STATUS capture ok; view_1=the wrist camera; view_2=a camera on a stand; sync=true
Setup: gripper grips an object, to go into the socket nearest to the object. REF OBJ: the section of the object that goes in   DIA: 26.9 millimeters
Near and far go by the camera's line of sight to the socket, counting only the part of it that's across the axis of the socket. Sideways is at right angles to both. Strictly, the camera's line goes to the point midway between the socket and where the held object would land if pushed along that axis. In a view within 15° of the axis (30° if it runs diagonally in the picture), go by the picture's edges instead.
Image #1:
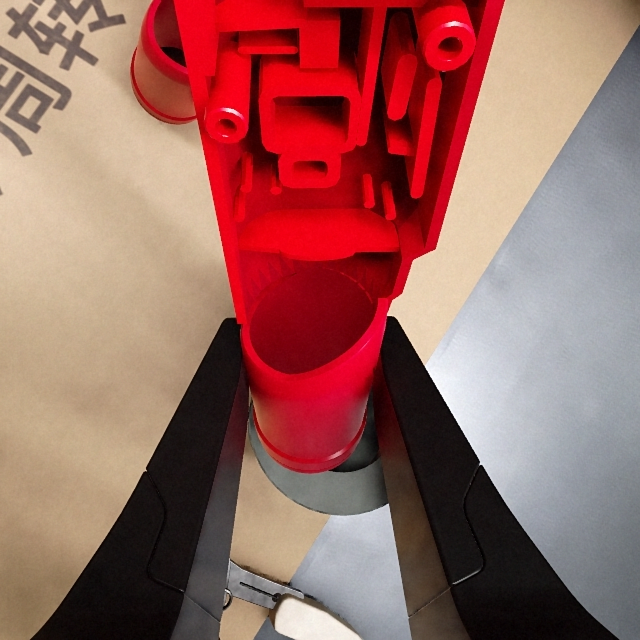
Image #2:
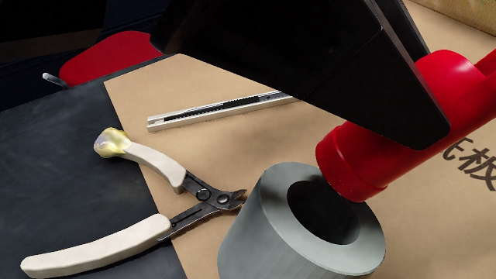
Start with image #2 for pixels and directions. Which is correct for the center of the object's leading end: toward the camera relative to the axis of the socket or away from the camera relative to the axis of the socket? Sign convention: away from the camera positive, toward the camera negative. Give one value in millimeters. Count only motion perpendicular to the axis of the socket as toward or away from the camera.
8.6
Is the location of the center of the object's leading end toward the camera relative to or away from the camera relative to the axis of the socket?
Away
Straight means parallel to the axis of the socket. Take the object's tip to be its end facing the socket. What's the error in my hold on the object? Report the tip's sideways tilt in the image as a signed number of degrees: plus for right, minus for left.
-15°
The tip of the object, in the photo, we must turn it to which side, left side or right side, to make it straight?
right
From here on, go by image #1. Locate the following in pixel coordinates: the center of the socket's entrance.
(341, 416)
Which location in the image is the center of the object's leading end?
(309, 422)
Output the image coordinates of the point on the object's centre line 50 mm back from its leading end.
(311, 314)
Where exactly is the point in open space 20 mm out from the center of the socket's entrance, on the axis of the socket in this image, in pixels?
(346, 405)
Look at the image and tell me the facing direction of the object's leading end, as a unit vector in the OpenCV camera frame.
[-0.02, 0.53, 0.85]
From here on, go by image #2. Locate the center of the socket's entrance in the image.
(323, 210)
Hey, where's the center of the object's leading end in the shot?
(341, 171)
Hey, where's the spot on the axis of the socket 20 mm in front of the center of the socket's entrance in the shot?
(354, 170)
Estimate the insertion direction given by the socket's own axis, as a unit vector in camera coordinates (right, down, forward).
[-0.40, 0.75, 0.53]
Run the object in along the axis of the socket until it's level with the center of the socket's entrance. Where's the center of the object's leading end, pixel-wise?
(323, 194)
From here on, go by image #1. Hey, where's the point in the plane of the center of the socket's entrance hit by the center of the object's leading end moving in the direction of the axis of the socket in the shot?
(310, 428)
